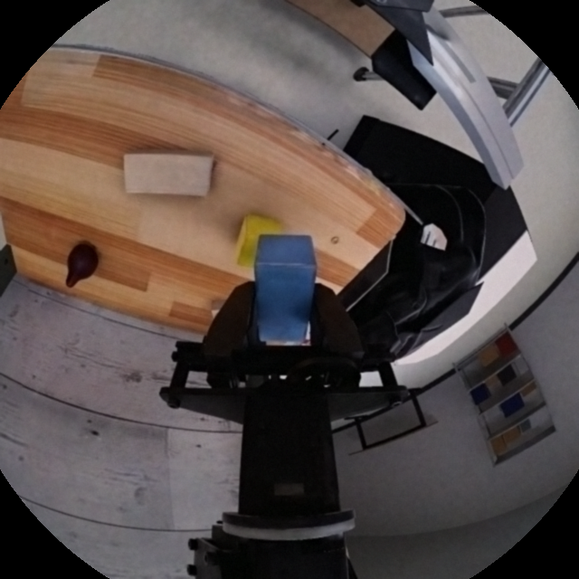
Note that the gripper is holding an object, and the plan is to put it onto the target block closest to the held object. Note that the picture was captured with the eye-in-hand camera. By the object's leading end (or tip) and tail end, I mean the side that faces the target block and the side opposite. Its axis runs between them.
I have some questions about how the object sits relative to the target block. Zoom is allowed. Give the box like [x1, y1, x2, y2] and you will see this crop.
[200, 190, 360, 350]
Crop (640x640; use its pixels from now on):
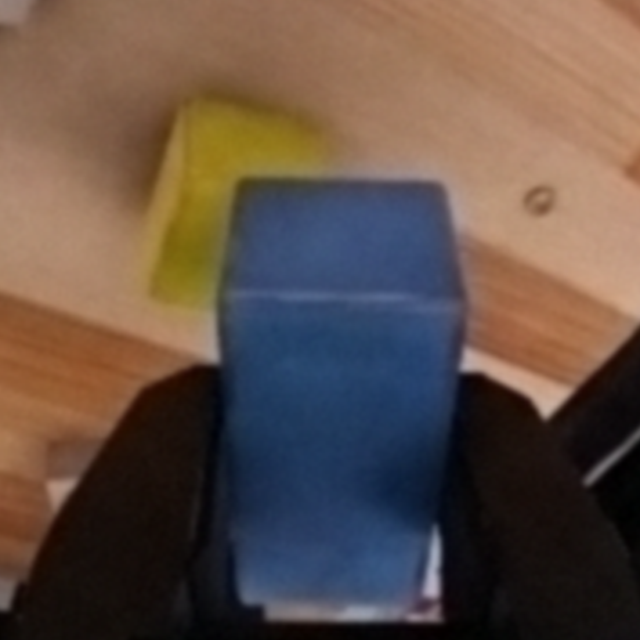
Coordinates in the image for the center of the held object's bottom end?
(334,345)
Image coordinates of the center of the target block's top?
(241,255)
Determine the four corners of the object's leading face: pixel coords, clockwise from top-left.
(233,172), (447,177), (411,477), (247,475)
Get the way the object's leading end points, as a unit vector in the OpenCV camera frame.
[-0.03, -0.68, 0.73]
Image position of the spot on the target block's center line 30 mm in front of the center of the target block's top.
(254,368)
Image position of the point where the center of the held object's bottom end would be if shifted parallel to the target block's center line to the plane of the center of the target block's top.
(308,223)
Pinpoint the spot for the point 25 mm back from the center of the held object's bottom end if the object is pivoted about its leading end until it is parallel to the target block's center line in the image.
(361,468)
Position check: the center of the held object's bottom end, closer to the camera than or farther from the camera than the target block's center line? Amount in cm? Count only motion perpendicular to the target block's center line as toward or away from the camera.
closer, 0.47 cm
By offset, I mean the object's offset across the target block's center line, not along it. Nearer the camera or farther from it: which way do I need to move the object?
Farther from it.
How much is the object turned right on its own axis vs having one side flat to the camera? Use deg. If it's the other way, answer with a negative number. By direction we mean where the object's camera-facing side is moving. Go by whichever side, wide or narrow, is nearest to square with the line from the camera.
2
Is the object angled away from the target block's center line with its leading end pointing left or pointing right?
right
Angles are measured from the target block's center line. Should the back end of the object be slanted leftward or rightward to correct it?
It should be slanted rightward.
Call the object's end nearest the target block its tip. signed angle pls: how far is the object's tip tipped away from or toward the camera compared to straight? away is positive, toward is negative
+4°
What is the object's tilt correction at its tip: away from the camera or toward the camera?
The tip needs 4° toward the camera.
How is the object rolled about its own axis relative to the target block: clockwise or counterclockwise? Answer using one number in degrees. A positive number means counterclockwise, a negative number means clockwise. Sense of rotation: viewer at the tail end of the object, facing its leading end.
19
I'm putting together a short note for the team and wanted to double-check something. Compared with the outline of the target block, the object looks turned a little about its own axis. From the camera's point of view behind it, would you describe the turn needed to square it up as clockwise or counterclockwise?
Clockwise
